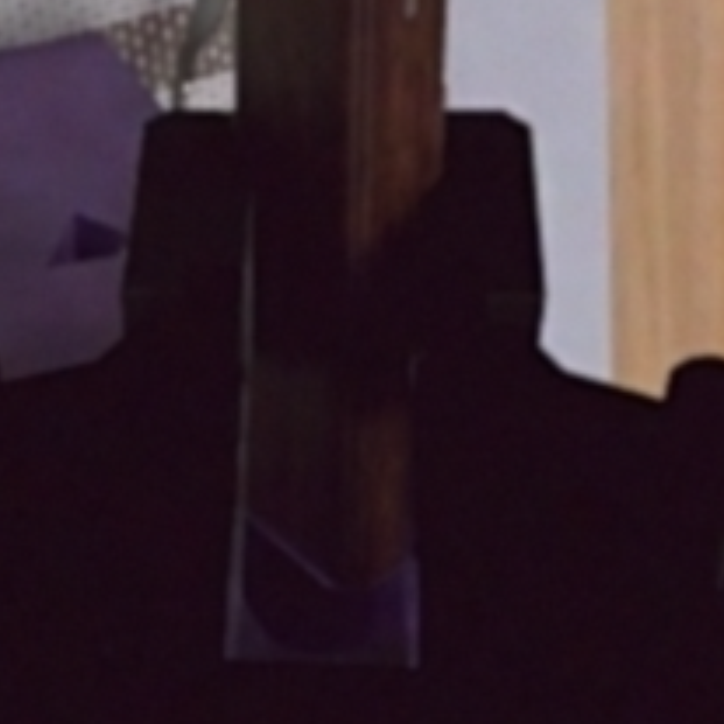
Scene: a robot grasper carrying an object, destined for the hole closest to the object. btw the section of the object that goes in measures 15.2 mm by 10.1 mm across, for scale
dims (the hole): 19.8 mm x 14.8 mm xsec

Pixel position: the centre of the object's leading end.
x=328, y=540

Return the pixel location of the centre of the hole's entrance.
x=323, y=572

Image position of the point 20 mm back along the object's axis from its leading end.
x=332, y=355

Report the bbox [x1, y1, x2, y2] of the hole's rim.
[211, 497, 439, 654]

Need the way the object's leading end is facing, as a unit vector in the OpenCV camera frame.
[0.02, 0.80, 0.60]

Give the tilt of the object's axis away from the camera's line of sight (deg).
44

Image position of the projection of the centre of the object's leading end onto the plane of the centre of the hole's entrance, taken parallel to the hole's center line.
x=327, y=575

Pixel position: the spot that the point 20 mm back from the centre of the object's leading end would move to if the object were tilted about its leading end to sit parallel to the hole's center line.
x=334, y=326

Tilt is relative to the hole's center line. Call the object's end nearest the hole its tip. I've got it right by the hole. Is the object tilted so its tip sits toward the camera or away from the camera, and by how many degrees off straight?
Tip away from the camera, 11°

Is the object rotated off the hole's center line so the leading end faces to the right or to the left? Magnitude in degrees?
0°

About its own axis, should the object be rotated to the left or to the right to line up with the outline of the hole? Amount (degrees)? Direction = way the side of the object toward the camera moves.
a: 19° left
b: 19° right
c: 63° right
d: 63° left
a

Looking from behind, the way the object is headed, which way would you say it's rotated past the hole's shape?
Counterclockwise.

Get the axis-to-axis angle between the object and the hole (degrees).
11

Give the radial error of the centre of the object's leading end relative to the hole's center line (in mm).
0.5
